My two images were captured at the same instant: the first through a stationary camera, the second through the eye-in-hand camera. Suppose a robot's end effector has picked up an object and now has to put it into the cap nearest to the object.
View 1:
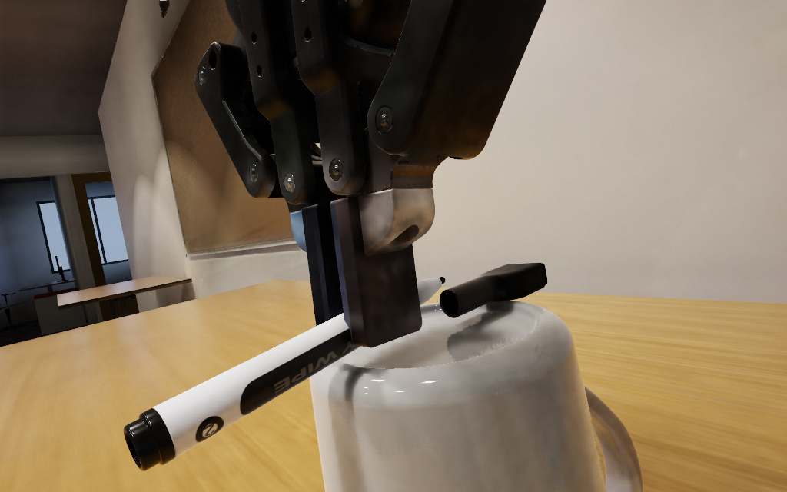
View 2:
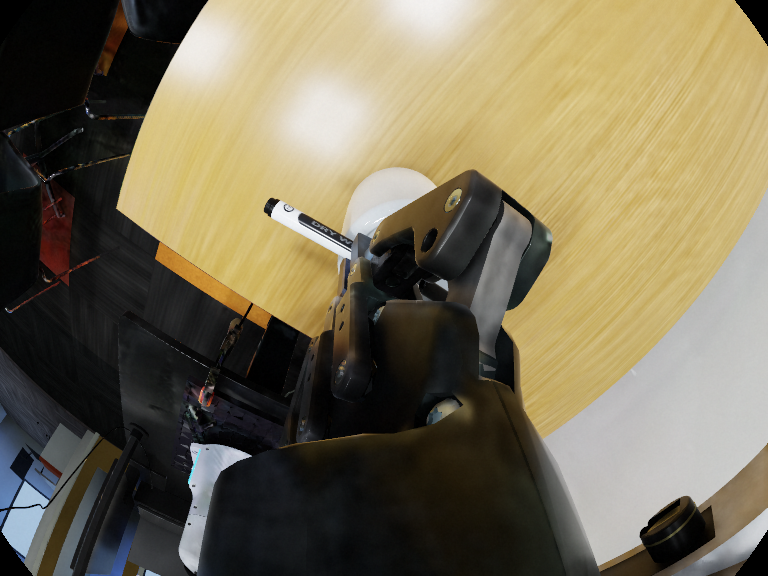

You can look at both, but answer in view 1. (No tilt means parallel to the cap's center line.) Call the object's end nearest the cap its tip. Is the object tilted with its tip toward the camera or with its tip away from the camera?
It's tilted 2.3° with its tip away from the camera.

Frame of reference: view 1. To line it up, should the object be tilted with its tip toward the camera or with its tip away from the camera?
Tilt it 2.3° with its tip toward the camera.

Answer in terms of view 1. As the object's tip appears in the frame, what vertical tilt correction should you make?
Tip tilted down

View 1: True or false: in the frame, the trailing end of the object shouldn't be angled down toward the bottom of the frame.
True
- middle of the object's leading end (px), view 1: (445, 278)
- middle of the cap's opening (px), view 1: (449, 304)
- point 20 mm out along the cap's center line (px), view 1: (406, 322)
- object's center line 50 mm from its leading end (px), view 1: (327, 342)
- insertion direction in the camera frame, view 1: [0.74, -0.19, 0.64]
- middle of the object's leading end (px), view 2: (423, 291)
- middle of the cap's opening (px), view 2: (421, 284)
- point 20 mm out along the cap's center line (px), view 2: (392, 266)
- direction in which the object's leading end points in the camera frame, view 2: [0.86, 0.48, 0.17]
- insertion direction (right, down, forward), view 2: [0.83, 0.49, 0.28]
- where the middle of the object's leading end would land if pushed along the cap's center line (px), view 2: (423, 291)
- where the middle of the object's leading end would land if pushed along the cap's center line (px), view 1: (445, 278)
